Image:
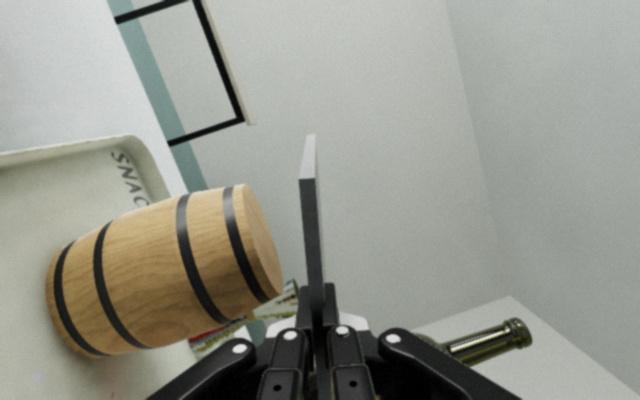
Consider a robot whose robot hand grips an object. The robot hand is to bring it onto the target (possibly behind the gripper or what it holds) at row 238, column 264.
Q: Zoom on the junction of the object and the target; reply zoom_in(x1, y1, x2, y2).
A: zoom_in(170, 30, 540, 400)
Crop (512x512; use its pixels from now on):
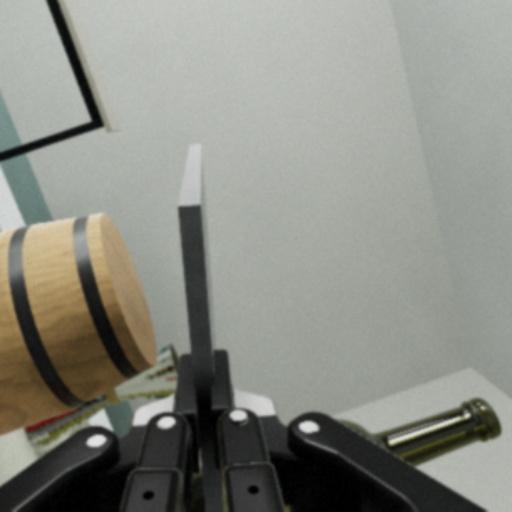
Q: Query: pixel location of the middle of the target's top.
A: [130, 288]
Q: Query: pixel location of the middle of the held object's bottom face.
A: [198, 317]
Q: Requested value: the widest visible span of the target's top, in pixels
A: 162
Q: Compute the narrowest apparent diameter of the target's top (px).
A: 27
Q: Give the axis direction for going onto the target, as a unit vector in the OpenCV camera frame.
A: [-0.95, 0.32, -0.02]
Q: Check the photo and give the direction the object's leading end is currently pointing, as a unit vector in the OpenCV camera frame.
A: [-1.00, 0.07, 0.01]
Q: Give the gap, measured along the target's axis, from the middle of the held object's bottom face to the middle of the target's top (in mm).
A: 27.8
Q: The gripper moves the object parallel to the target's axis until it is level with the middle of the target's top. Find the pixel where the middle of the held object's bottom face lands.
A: [140, 337]
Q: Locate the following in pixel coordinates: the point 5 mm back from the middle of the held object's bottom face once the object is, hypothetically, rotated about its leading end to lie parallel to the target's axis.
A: [208, 314]
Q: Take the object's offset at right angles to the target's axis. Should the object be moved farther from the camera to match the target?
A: Yes
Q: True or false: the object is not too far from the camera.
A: True
